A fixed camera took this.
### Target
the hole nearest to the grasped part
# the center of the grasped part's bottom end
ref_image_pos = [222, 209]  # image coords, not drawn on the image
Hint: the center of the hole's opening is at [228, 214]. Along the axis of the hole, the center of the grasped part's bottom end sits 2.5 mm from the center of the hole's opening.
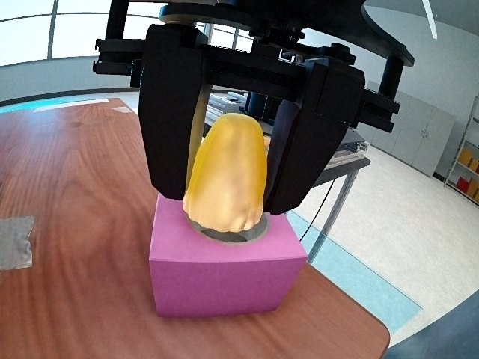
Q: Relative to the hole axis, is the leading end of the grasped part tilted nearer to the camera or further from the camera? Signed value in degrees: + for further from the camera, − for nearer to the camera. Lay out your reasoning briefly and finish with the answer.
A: Leading end at [222, 209]
30 mm back along its center line: [237, 134]
If it were straight, that would be at [237, 136]
The difference has a component of 2.2 px further from the camera
At about 0.87 px/mm, that's 2.2 / 0.87 = 2.5 mm
Its top leans asin(2.5 / 30) = 5° that way, so its leading end points nearer to the camera
Answer: -5
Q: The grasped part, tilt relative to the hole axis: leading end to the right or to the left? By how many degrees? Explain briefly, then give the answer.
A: Leading end at [222, 209]
30 mm back along its center line: [237, 134]
If it were straight, that would be at [237, 136]
The difference has a component of 0.0 px to the right
At about 2.98 px/mm, that's 0.0 / 2.98 = 0.0 mm
Its top leans asin(0.0 / 30) = 0° that way
Answer: 0 degrees
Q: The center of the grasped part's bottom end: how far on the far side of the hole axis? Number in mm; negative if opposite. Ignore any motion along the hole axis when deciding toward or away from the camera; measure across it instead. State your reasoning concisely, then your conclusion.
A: Leading end at [222, 209], hole at [228, 214]
Gap along the axis ≈ 2.5 mm
Pushed straight in, it lands at [221, 214]
Its miss has a component of 1.6 px nearer to the camera
Scale that way ≈ 1.51 px/mm
Offset = 1.6 / 1.51 = 1.1 mm
Answer: -1.1
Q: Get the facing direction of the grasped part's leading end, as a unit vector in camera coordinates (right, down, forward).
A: [-0.20, 0.90, 0.39]
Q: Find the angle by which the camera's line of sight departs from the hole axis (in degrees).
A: 53 degrees
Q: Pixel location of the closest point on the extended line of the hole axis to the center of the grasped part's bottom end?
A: [229, 209]
